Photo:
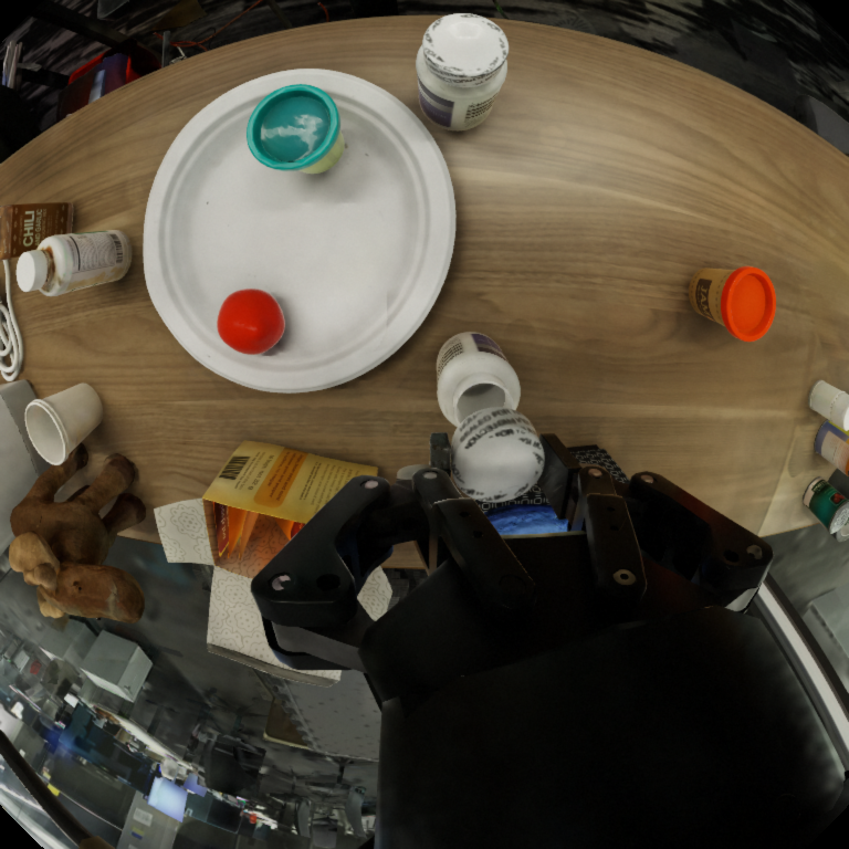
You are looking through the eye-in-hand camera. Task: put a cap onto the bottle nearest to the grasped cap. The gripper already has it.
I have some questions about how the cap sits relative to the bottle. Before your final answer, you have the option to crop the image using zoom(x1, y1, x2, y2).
zoom(430, 380, 610, 560)
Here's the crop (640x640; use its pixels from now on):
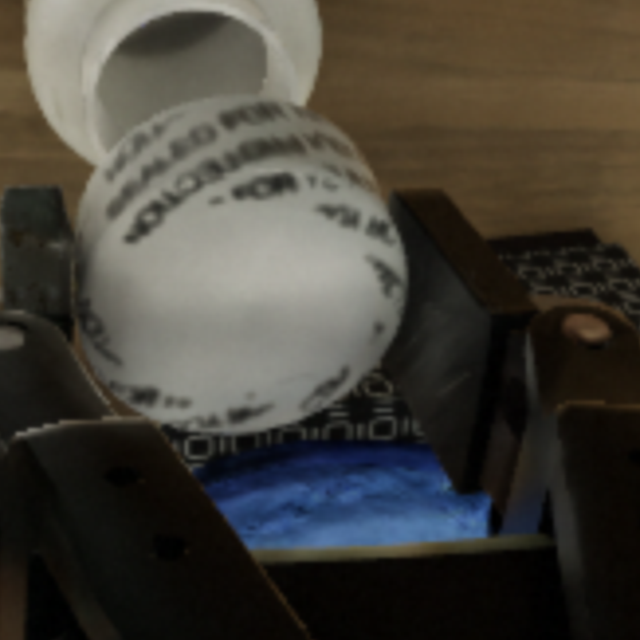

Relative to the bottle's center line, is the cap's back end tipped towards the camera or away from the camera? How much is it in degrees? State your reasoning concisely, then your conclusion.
If it were straight, the cap would be seen about 29° from end-on
It's seen about 37° from end-on
Its back end leans 37 - 29 = 8° away from the camera, so its leading end points towards the camera
Answer: away, 8 deg

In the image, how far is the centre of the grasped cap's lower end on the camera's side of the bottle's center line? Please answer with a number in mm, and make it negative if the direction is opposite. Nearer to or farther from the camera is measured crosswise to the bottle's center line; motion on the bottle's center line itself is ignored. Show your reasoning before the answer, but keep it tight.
Leading end at (228, 224), bottle at (191, 104)
Gap along the axis ≈ 29.9 mm
Pushed straight on, it lands at (198, 124)
Its miss has a component of 20.7 px away from the camera
Scale that way ≈ 6.46 px/mm
Offset = 20.7 / 6.46 = 3.2 mm
Answer: -3.2
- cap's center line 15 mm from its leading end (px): (247, 301)
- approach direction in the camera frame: [0.02, -0.43, 0.90]
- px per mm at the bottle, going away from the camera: 6.5
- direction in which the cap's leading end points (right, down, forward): [-0.01, -0.54, 0.84]
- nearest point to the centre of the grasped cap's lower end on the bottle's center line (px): (221, 202)
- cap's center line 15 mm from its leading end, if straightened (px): (246, 287)
